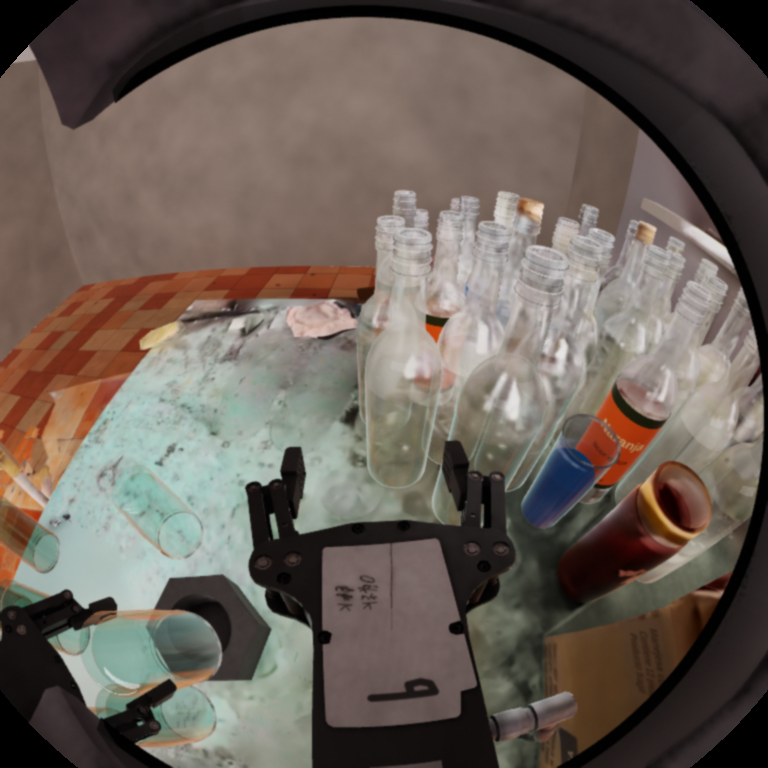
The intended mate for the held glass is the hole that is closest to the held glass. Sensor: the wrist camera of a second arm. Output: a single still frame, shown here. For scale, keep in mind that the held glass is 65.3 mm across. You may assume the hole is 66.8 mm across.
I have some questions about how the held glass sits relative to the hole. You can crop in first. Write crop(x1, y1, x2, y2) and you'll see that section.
crop(80, 530, 280, 730)
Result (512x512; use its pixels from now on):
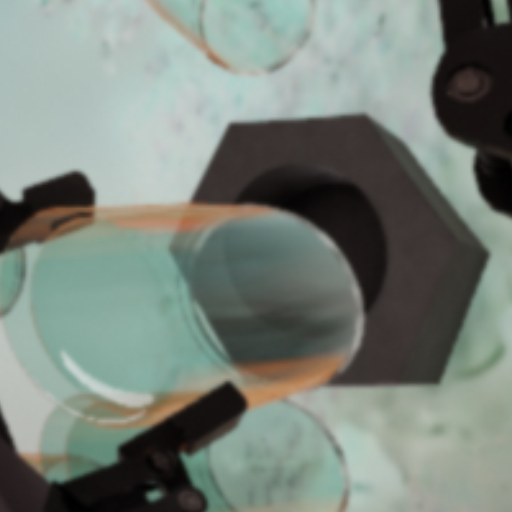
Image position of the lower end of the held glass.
[273, 298]
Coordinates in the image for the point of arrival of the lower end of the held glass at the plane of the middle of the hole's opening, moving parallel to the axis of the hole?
[306, 306]
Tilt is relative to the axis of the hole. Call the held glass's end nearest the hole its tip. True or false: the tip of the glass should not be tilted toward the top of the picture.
True
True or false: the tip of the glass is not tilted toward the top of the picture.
False
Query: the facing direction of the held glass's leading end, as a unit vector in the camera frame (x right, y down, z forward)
[-0.12, 0.61, 0.78]
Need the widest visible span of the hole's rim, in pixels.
176 px
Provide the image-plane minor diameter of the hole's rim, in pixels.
160 px
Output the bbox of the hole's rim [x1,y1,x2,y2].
[224, 163, 387, 337]
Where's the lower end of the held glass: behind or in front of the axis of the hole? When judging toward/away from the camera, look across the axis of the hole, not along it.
In front
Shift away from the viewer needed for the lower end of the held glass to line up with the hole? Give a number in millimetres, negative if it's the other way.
5.7
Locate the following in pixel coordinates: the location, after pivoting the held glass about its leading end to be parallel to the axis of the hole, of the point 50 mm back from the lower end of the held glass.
[190, 276]
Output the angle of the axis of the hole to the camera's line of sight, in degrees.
28°
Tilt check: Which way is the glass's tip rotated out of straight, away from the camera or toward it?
The tip is rotated 6° away from the camera.
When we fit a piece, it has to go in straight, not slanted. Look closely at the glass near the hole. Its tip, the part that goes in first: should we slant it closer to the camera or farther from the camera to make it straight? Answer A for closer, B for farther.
A
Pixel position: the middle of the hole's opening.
[302, 248]
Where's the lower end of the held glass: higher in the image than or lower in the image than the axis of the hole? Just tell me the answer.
Lower
